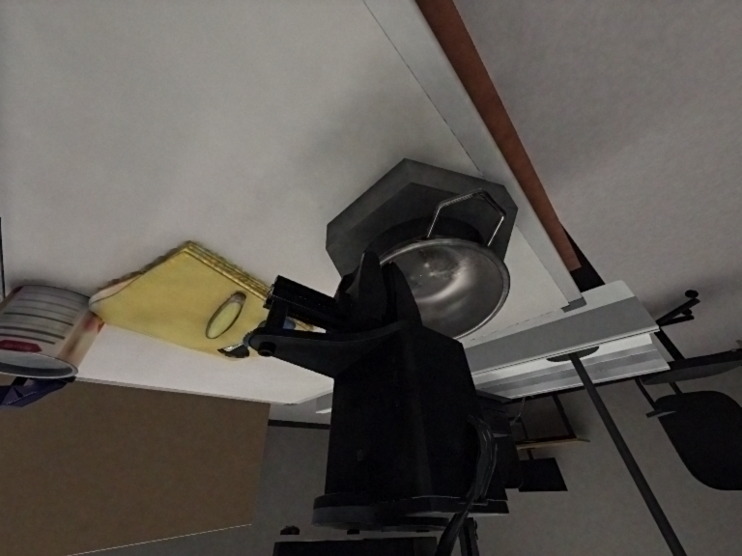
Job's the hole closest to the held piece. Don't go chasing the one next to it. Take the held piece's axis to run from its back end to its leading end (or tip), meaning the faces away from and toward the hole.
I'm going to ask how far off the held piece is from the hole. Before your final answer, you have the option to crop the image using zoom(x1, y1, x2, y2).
zoom(330, 130, 570, 370)
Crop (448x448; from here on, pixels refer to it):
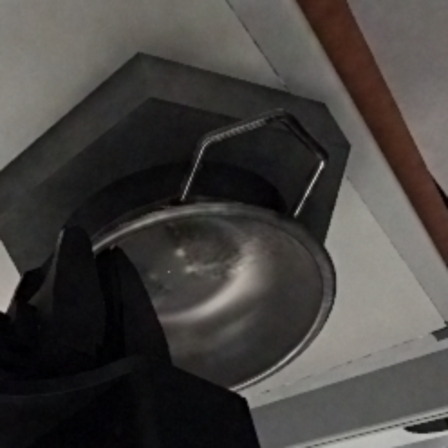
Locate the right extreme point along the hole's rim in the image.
(289, 224)
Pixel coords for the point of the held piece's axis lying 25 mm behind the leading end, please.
(183, 317)
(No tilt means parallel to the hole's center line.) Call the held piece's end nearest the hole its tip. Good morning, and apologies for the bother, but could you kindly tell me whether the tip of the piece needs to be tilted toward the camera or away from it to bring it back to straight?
Toward
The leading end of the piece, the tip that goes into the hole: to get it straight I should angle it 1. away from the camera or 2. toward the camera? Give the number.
2
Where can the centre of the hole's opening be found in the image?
(169, 251)
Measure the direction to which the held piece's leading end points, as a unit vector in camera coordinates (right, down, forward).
[-0.05, -0.67, 0.74]
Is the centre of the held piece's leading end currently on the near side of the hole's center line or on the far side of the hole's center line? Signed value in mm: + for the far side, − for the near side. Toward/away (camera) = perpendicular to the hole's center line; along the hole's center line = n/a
5.0
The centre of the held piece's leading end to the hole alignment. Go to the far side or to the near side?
near side
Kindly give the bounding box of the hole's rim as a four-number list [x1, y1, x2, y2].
[55, 160, 288, 313]
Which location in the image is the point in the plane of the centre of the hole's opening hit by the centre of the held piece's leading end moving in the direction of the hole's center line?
(167, 259)
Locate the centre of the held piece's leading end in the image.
(169, 269)
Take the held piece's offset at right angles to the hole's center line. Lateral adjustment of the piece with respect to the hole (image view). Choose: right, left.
Right
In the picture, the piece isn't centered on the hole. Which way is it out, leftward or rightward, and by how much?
Leftward, 1.6 mm
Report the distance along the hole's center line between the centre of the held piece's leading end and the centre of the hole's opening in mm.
4.7 mm
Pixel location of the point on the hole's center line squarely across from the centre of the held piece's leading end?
(171, 260)
